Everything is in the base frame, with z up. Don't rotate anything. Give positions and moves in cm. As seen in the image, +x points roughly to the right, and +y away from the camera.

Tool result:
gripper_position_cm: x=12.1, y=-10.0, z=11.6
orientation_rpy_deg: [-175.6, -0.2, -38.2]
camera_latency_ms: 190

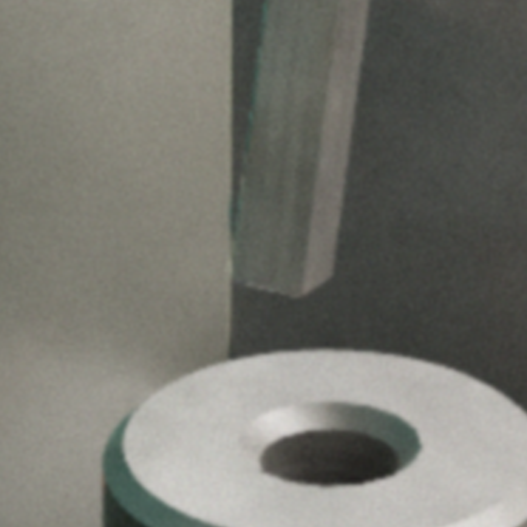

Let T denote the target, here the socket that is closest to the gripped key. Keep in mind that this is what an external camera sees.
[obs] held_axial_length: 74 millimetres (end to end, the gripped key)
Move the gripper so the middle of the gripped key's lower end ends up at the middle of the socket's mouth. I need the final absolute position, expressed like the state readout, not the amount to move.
x=12.6, y=-10.4, z=10.0
